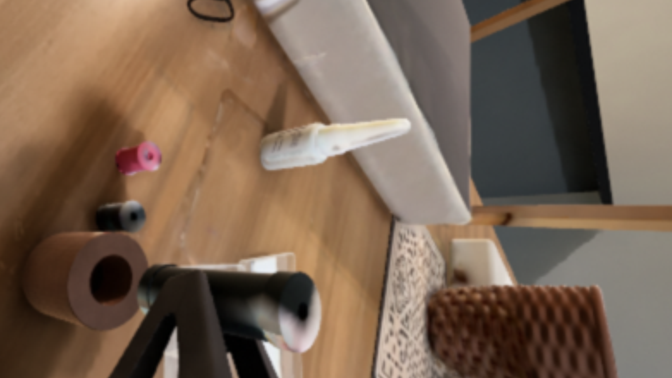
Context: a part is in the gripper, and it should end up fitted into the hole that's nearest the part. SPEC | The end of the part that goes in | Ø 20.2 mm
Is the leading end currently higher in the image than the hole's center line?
no
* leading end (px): (158, 290)
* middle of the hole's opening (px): (112, 279)
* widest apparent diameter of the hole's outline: 52 px
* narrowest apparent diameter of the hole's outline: 42 px
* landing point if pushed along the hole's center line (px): (110, 283)
